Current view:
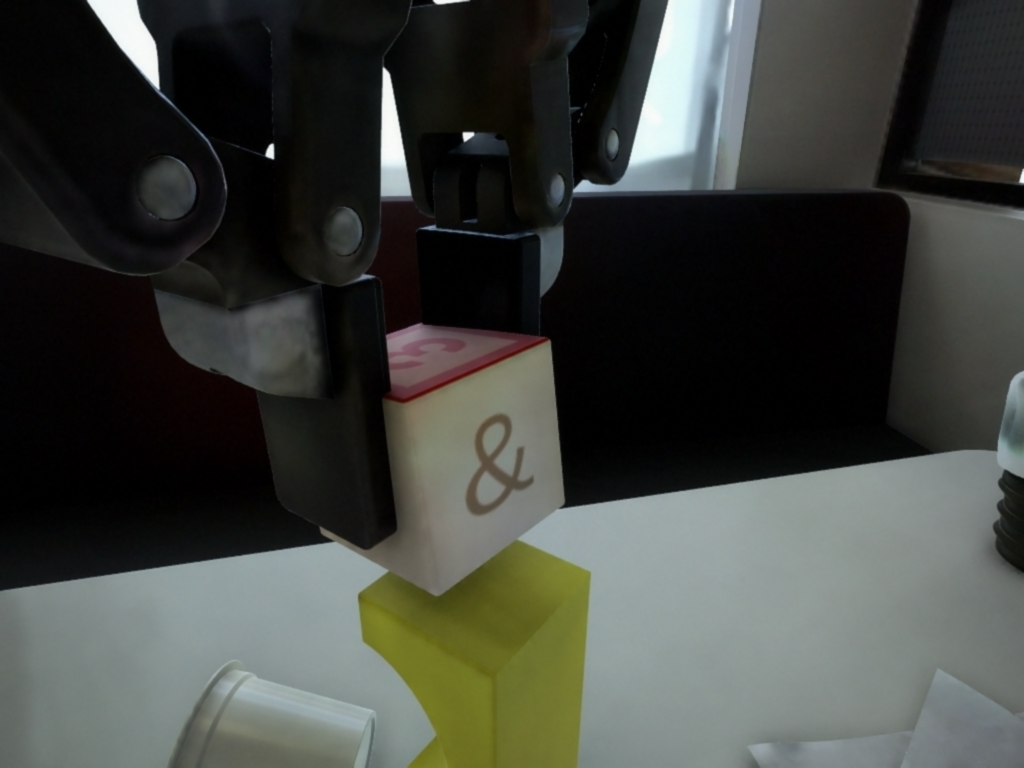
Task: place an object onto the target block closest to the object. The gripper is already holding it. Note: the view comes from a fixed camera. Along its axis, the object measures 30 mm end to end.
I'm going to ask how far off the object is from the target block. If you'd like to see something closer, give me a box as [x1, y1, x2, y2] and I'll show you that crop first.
[170, 298, 640, 768]
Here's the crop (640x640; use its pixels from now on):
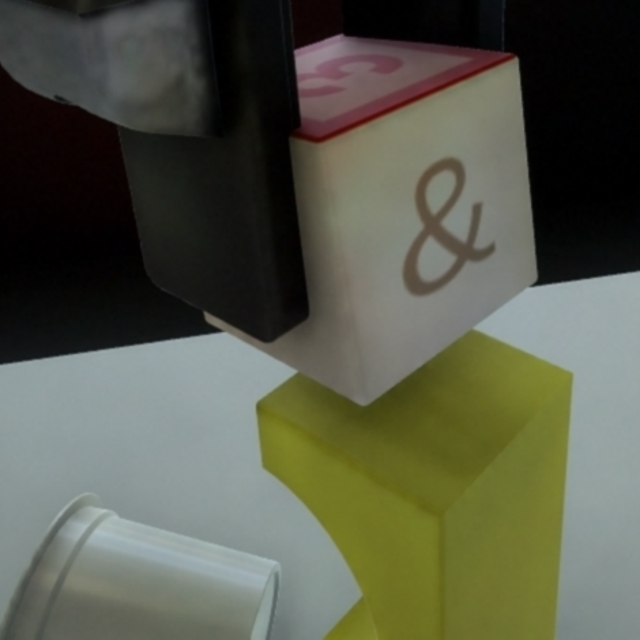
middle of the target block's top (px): (418,387)
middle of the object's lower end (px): (372,302)
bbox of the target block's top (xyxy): [251, 294, 577, 519]
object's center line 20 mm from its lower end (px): (349,156)
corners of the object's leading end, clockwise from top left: (204,323), (378,226), (540,281), (364,411)
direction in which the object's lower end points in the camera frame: [0.11, 0.94, 0.33]
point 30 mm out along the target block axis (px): (415,172)
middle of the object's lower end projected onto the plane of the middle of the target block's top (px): (375,361)
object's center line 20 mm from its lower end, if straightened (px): (367,159)

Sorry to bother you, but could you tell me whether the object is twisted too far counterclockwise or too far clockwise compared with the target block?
Clockwise

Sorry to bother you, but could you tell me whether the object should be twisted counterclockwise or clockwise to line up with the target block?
Counterclockwise

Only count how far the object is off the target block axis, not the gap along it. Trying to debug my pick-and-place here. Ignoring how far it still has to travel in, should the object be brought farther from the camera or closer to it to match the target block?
Closer

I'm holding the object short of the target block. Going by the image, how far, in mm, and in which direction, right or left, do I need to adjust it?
5.4 mm, right

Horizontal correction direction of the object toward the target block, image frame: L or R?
R

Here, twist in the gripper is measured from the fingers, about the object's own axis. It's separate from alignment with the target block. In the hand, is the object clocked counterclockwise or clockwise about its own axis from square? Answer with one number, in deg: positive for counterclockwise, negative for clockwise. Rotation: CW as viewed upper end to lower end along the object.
-5

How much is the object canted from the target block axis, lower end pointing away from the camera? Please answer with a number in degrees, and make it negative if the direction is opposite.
-4

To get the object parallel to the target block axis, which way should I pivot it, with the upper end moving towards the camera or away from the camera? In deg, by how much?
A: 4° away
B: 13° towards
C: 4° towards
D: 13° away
C
